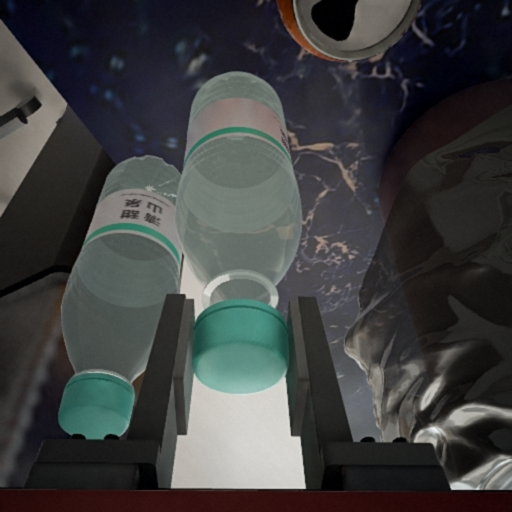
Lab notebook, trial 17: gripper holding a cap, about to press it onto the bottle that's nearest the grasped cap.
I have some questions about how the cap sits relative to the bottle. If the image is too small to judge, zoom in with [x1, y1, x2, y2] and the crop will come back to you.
[100, 190, 340, 430]
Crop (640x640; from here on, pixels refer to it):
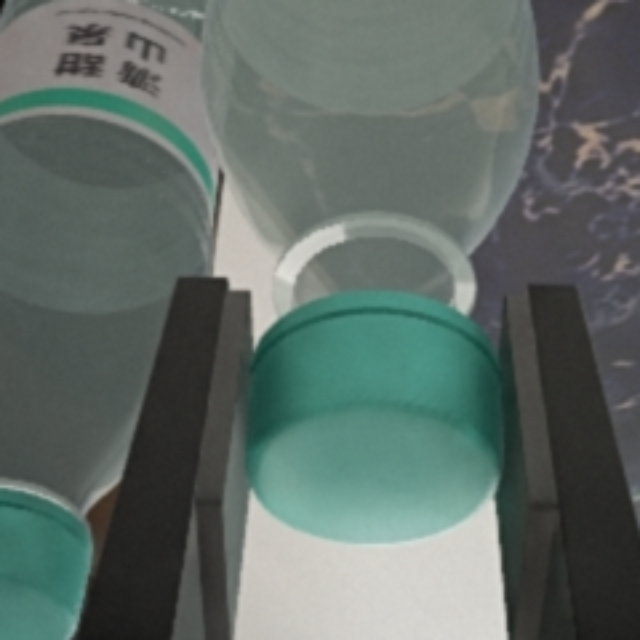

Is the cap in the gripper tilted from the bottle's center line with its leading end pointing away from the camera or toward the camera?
toward

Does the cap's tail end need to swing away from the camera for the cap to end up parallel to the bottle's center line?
no

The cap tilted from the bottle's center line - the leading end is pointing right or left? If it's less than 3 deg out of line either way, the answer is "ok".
ok

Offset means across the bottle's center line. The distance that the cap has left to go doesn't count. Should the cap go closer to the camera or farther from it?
Farther

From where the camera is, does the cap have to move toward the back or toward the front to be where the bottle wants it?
back

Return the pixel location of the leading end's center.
(375, 374)

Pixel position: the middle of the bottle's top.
(374, 296)

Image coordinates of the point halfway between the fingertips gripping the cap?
(375, 366)

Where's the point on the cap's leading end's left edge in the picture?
(250, 375)

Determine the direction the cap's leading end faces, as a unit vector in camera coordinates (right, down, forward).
[-0.02, -0.68, 0.74]

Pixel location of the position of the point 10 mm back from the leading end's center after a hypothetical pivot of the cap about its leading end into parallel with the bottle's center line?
(376, 433)

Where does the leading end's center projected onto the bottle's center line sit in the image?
(376, 440)

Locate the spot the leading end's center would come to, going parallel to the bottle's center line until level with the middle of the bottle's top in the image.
(372, 232)
